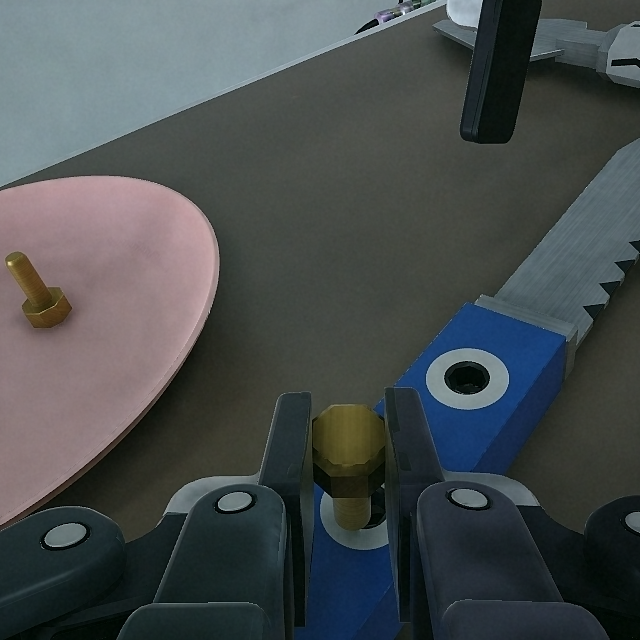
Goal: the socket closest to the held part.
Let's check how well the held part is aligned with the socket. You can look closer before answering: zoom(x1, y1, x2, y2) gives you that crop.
zoom(240, 410, 450, 620)
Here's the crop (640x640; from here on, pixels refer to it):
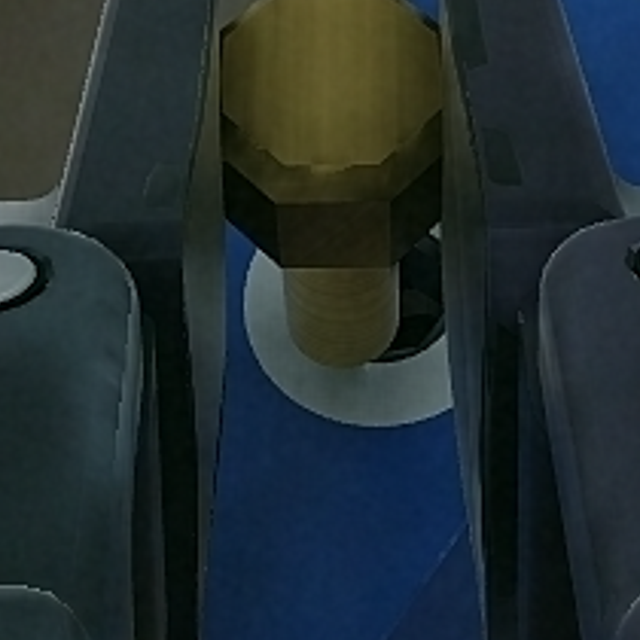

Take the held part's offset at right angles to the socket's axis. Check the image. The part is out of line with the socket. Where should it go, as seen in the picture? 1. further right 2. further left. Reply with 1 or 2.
1

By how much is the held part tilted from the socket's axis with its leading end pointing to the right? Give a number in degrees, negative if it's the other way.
-7

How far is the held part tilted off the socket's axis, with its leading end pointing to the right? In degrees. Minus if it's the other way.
-7

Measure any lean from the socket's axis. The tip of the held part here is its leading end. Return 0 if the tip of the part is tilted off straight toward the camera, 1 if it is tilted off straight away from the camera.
1

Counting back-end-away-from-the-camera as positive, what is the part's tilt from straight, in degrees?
-2 degrees

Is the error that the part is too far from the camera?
No
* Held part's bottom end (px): (342, 329)
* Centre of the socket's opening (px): (382, 289)
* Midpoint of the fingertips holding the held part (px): (330, 82)
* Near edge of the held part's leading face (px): (356, 377)
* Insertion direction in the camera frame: [0.19, 0.72, 0.66]
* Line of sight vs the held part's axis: 29°
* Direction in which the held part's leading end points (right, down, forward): [0.06, 0.73, 0.69]
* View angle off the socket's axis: 31°
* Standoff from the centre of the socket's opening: 3 mm
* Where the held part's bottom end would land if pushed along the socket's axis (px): (348, 347)
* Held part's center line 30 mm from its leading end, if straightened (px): (264, 79)
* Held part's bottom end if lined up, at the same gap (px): (377, 270)
